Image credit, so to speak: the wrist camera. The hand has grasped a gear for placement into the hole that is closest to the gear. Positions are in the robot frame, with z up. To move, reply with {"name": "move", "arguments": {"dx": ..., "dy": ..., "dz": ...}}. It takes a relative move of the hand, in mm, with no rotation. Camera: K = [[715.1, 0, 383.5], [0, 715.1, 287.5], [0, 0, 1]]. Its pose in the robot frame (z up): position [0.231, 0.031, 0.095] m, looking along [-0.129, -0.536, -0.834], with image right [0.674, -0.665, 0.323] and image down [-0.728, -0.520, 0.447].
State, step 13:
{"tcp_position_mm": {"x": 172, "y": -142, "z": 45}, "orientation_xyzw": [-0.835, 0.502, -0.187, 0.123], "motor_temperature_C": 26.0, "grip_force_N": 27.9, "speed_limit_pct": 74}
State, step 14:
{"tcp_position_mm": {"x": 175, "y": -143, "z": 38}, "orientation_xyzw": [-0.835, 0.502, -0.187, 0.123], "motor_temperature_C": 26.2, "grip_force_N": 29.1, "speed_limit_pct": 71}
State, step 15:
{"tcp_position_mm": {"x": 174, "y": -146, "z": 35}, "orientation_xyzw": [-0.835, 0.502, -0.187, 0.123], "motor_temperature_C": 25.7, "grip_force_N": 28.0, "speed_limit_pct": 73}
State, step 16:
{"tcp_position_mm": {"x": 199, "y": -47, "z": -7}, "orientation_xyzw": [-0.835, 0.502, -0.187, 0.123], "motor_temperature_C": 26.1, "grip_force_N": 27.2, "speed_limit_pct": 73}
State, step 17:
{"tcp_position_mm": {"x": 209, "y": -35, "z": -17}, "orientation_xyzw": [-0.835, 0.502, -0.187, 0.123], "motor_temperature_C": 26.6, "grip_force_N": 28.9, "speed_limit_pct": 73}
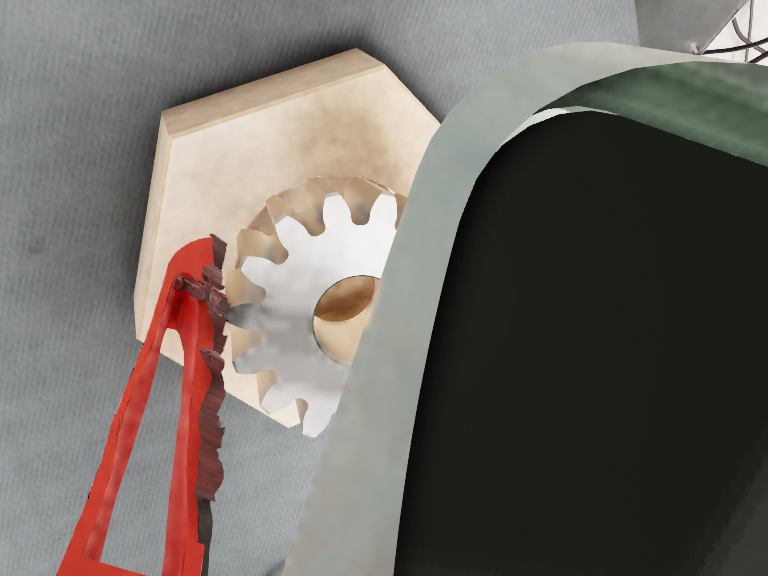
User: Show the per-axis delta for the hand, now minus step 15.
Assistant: {"x": 35, "y": 111, "z": -52}

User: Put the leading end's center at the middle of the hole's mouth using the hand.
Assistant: {"name": "move", "arguments": {"dx": -1, "dy": -8, "dz": -20}}
